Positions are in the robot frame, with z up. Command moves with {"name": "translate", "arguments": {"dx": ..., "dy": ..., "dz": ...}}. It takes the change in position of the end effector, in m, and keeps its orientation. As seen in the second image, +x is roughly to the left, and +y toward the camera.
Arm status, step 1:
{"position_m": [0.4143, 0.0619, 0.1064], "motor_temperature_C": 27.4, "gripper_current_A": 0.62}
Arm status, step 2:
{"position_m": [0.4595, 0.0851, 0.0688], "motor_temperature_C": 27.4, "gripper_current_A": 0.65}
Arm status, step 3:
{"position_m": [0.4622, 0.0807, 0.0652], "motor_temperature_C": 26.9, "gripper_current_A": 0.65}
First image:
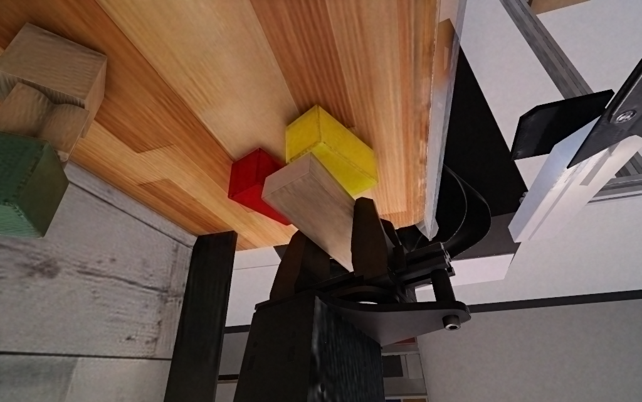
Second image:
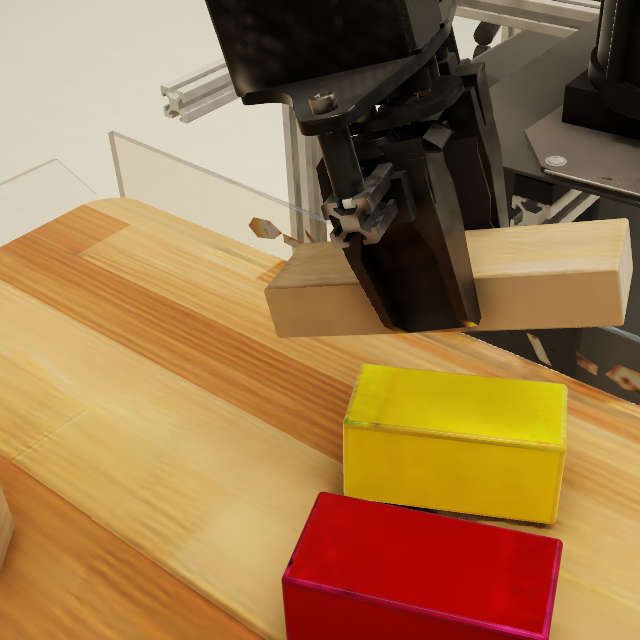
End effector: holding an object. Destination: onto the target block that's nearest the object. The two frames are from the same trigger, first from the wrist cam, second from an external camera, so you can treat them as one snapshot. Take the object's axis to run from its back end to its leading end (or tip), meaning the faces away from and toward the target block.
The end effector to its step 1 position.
{"name": "translate", "arguments": {"dx": -0.0479, "dy": -0.0188, "dz": 0.0412}}
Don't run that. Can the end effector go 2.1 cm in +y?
{"name": "translate", "arguments": {"dx": 0.0000, "dy": 0.0210, "dz": 0.0000}}
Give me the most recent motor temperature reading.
26.9 C
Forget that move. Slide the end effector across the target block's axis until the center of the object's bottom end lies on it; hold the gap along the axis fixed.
{"name": "translate", "arguments": {"dx": -0.0026, "dy": 0.0030, "dz": 0.0000}}
